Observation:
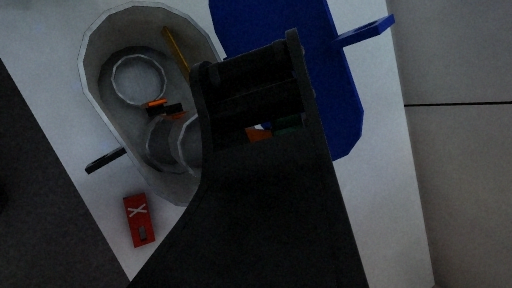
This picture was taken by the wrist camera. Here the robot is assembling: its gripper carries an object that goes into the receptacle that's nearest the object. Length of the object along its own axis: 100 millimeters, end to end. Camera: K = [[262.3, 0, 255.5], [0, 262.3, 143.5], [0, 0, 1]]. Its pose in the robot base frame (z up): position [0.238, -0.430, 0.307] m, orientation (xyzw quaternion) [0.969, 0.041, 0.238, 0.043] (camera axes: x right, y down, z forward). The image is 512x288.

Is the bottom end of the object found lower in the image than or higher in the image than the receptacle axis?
higher

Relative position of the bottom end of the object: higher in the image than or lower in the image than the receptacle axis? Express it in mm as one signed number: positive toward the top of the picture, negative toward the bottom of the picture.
9

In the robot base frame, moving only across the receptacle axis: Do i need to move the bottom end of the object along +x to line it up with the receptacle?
no

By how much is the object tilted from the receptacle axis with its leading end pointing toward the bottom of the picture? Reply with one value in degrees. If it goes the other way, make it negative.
1

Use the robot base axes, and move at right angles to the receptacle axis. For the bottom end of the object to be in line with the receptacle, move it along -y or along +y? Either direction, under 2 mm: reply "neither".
-y

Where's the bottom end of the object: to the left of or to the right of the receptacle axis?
right

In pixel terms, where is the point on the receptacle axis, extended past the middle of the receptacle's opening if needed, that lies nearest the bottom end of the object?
(193, 152)

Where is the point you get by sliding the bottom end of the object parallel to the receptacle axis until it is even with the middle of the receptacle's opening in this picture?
(184, 135)

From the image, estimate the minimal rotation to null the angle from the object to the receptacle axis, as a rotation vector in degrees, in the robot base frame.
[1, 1, 0]

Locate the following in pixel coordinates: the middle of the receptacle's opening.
(179, 144)

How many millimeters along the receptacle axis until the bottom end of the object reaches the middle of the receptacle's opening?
Hard to tell when looking along the axis: probably 43 to 70 mm. A look from the side would settle it.

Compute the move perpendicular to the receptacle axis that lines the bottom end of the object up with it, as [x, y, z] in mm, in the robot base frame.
[-4.2, -9.2, 0.0]

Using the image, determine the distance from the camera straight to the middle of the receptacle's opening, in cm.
26.3 cm

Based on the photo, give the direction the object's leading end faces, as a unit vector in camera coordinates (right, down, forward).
[-0.45, -0.09, 0.89]

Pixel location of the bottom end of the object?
(199, 140)
